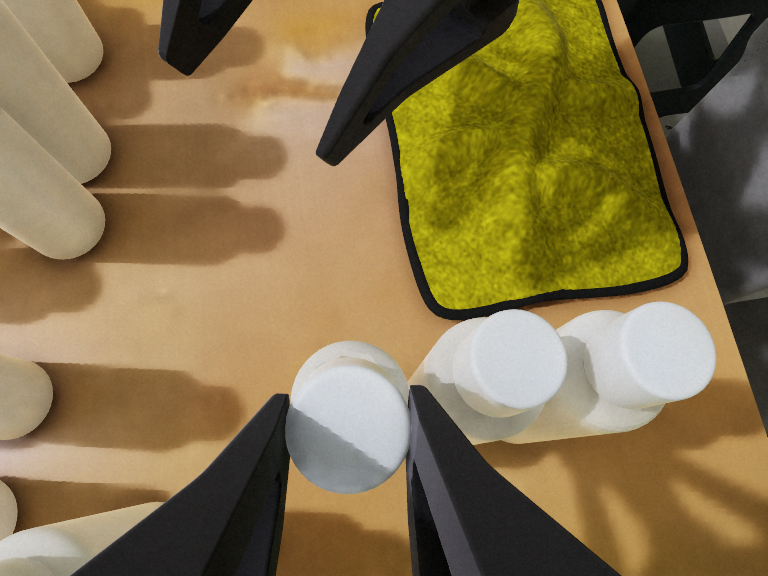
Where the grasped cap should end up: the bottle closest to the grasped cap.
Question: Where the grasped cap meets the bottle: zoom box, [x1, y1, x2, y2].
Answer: [200, 310, 440, 550]
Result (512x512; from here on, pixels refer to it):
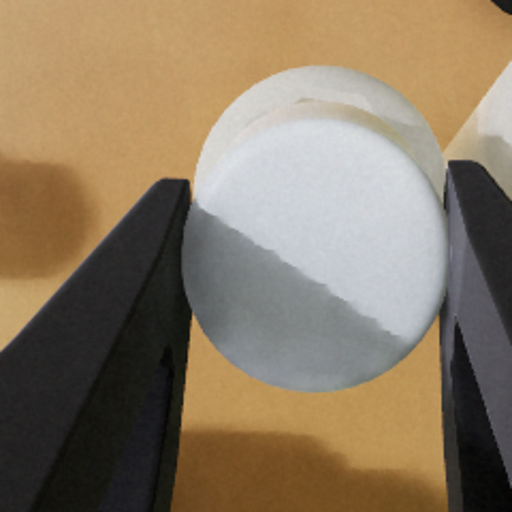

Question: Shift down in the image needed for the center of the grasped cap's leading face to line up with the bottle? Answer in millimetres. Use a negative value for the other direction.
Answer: -6

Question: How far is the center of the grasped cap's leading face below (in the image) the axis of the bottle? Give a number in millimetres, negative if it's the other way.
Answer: 6

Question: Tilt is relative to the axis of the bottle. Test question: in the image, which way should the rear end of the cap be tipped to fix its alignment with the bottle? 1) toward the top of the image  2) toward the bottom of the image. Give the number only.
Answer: 1

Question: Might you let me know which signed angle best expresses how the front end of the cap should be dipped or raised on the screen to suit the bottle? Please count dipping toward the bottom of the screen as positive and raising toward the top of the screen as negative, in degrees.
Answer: +13°
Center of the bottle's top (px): x=319, y=167
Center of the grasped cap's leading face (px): x=319, y=216
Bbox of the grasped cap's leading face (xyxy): [203, 101, 433, 332]
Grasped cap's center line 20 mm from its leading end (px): x=317, y=251
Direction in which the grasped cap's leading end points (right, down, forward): [-0.05, 0.06, 1.00]
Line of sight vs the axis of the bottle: 6°

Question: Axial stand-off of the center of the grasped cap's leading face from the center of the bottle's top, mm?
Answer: Hard to tell from nearly end-on: roughly 0 to 11 mm. A look from the side would settle it.
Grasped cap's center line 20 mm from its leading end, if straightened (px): x=317, y=203
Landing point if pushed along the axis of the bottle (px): x=320, y=221
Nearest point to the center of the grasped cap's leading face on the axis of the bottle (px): x=318, y=159
